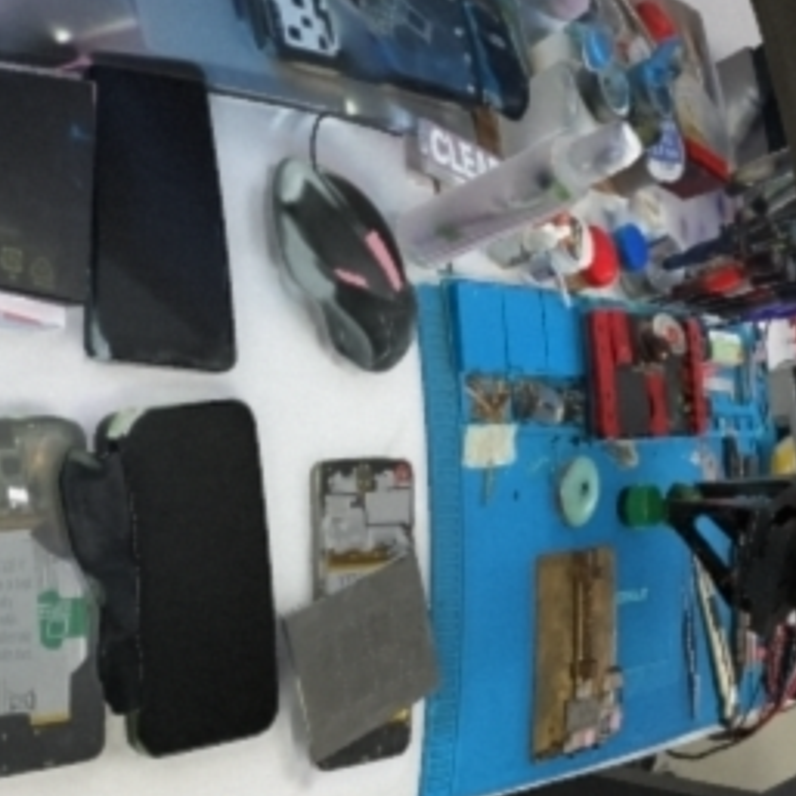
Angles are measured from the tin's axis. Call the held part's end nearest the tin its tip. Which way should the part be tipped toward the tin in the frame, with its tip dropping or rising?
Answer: dropping
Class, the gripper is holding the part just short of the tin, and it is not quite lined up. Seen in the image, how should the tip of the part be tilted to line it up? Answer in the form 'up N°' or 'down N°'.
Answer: down 19°
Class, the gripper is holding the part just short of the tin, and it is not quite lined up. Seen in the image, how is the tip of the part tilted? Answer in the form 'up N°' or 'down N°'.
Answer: up 19°
